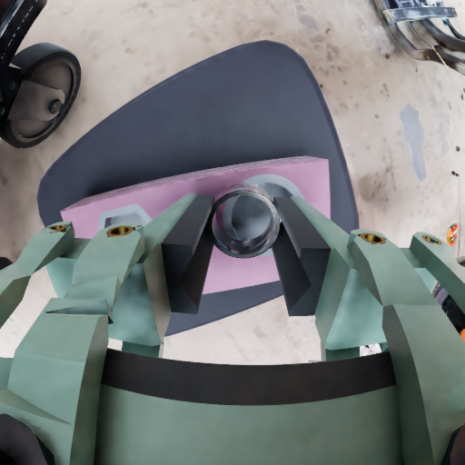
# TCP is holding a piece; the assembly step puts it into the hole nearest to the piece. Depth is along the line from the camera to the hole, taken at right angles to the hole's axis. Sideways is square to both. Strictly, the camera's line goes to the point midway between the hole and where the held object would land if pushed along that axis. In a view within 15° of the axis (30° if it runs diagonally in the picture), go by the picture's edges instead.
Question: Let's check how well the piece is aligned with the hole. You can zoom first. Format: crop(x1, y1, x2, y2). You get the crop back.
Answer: crop(120, 90, 350, 320)
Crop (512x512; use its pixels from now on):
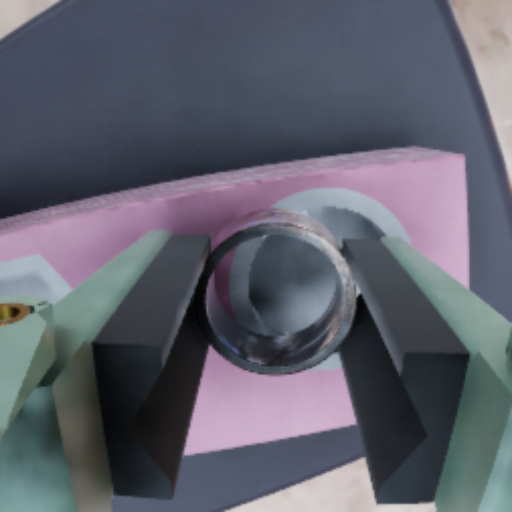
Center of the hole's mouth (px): (326, 284)
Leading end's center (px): (275, 279)
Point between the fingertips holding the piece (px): (275, 290)
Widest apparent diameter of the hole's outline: 155 px
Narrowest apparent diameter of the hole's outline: 143 px
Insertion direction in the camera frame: [-0.09, -0.36, 0.93]
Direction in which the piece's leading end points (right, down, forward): [0.04, -0.37, 0.93]
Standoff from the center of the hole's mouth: 3.8 mm
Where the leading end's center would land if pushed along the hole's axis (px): (272, 274)

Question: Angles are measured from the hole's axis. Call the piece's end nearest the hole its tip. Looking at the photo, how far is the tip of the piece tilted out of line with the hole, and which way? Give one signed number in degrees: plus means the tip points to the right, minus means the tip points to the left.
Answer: 7°

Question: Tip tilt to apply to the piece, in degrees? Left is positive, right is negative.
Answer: +7°

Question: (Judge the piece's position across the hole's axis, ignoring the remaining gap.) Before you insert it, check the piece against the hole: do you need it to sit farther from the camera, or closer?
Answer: Farther

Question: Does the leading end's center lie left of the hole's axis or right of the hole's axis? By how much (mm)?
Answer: Left, 8.6 mm

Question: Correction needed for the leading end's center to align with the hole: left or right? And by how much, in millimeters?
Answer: Right, 8.6 mm
